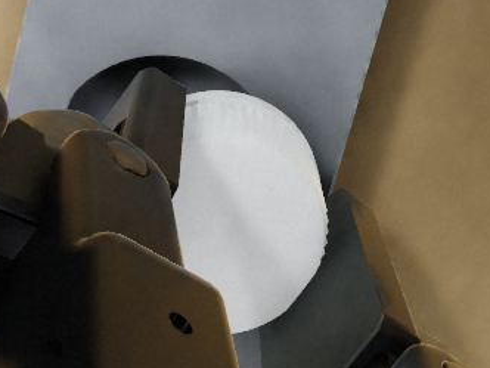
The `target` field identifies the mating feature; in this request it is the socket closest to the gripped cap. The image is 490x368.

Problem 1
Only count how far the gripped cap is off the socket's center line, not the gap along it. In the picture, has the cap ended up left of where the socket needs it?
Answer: No
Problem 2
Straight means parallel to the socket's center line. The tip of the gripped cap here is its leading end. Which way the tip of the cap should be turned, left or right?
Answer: It should be turned to the right.
